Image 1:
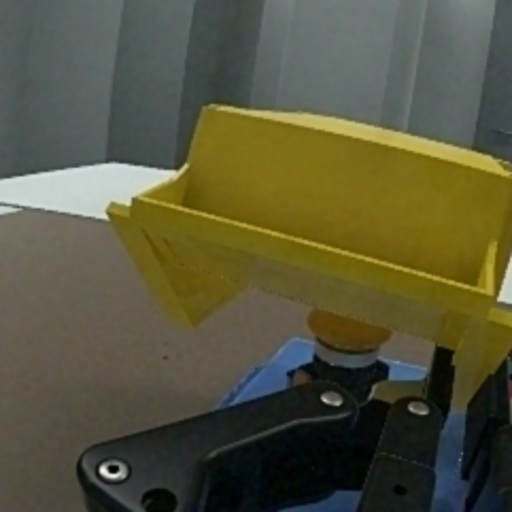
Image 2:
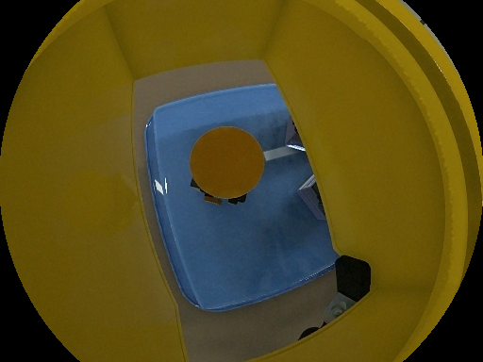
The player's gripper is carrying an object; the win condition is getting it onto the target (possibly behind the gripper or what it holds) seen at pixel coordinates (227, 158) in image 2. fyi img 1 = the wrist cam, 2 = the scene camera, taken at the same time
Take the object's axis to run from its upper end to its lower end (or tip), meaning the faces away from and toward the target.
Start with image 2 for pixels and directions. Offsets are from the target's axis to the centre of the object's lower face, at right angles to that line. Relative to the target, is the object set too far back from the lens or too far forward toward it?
Too far back from the lens, 5.5 mm.

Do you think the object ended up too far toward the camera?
No

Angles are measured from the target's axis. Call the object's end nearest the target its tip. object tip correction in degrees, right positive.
4

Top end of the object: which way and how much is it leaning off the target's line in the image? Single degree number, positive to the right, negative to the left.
4°

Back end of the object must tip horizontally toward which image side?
Left

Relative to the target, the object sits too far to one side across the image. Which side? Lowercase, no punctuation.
left
